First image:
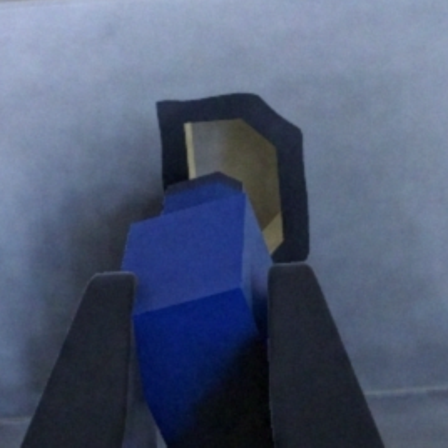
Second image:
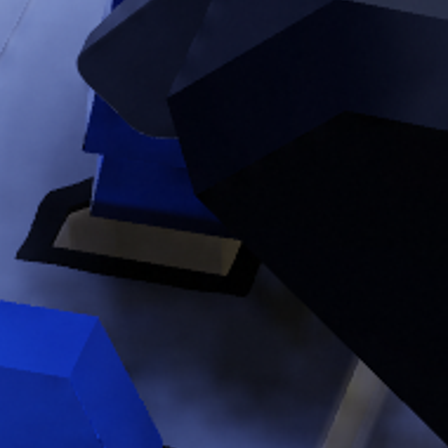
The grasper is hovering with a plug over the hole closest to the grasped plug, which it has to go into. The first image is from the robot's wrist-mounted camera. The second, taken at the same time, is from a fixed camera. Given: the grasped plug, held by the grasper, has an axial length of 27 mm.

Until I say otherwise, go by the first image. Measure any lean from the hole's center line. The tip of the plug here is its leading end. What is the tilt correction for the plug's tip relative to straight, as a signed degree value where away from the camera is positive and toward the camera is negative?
+12°
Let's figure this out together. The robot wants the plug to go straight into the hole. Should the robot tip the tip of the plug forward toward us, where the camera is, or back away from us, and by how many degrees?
Back away from us, 12 degrees.
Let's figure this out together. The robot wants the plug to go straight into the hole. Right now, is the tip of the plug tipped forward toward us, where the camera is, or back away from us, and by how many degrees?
Forward toward us, 12 degrees.
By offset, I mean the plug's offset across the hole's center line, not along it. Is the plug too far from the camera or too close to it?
Too far from the camera, by 3 mm.
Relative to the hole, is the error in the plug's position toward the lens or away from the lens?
Away from the lens
